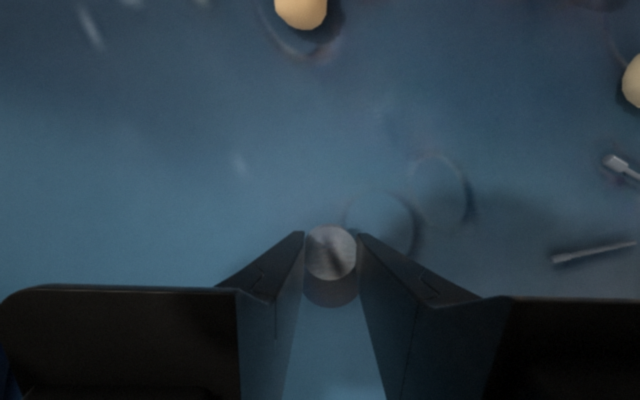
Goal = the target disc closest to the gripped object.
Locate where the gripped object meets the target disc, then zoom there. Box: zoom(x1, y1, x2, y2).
zoom(220, 140, 460, 380)
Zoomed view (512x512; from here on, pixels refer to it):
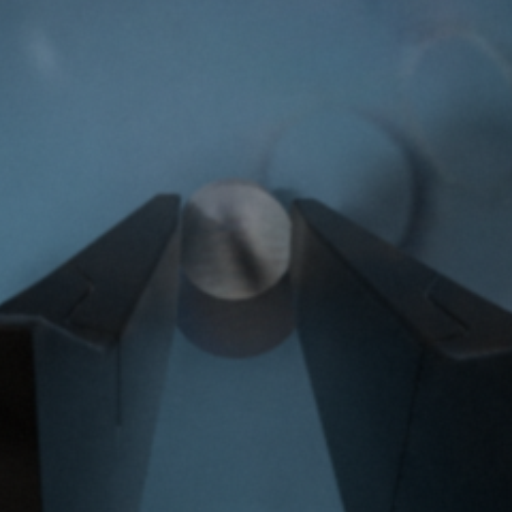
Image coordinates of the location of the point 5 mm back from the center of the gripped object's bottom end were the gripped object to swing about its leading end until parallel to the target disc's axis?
(234, 240)
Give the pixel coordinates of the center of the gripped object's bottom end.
(232, 232)
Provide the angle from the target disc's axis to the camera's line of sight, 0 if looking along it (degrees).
19.6
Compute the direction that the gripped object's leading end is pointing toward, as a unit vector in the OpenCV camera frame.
[-0.04, -0.12, 0.99]
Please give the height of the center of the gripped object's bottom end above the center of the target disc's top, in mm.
19.1
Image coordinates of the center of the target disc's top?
(237, 290)
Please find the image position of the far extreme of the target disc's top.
(251, 357)
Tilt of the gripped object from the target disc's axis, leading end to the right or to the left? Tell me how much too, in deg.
0.2 degrees left
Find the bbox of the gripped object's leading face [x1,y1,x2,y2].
[176, 177, 288, 286]
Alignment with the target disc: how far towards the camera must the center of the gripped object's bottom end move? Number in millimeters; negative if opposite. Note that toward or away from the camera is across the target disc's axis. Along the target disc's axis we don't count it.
-17.3
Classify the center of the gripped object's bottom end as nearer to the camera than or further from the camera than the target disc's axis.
nearer
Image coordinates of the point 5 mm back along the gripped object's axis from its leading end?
(234, 241)
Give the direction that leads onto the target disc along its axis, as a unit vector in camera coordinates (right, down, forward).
[-0.03, -0.09, 1.00]
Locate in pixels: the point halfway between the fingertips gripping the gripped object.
(226, 225)
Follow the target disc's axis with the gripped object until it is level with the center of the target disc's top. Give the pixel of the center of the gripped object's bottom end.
(227, 209)
